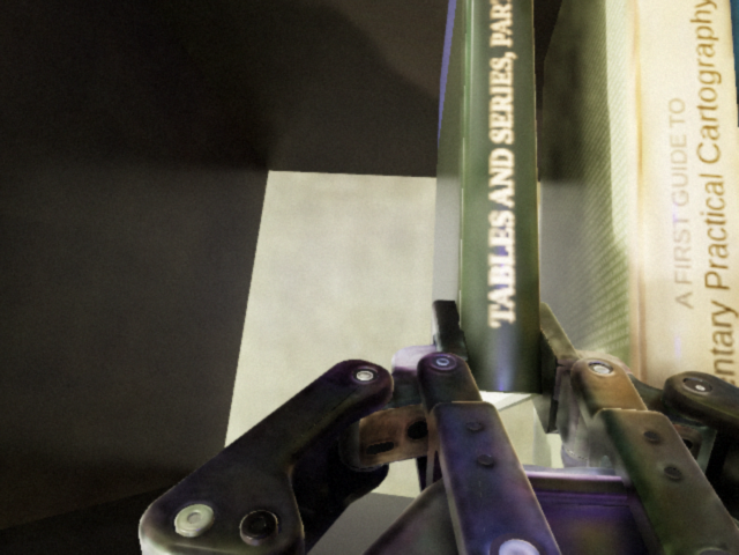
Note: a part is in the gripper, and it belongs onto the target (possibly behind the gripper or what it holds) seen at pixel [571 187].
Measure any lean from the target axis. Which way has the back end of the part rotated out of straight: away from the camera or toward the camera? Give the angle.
Toward the camera, 4°
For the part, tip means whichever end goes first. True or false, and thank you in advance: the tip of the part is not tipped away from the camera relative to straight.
False
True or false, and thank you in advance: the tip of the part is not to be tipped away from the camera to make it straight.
True
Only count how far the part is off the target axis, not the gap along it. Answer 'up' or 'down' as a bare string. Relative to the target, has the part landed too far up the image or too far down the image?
up
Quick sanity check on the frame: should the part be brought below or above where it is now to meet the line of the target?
Below
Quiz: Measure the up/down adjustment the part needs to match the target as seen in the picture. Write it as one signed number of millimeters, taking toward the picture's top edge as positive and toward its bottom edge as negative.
-9 mm
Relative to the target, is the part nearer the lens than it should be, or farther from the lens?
Farther
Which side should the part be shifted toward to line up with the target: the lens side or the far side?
the lens side
